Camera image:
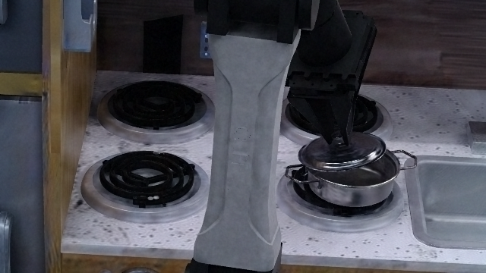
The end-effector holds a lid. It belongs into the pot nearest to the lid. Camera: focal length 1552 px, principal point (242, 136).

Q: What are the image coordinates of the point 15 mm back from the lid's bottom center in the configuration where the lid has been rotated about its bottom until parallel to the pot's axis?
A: (343, 139)

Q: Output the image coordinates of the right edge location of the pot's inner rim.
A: (398, 166)

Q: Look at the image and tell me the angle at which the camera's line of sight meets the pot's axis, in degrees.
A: 60

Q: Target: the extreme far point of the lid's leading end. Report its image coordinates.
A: (344, 132)

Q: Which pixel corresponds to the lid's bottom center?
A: (342, 151)

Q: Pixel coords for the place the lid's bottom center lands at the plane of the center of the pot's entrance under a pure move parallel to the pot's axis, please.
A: (341, 161)

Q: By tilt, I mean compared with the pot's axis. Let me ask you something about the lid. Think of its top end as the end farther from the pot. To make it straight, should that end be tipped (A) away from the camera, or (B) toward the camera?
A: B

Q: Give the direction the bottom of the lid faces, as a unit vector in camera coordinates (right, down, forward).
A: [0.14, 0.90, 0.42]

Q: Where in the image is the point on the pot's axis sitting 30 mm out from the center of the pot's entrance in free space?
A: (354, 136)

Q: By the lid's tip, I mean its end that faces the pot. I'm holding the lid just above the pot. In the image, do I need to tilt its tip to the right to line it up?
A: No

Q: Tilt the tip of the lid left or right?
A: Left

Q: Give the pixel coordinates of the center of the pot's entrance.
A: (352, 162)

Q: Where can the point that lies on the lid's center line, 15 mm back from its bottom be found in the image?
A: (340, 138)

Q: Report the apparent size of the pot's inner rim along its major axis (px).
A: 92

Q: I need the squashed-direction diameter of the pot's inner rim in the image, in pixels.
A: 45
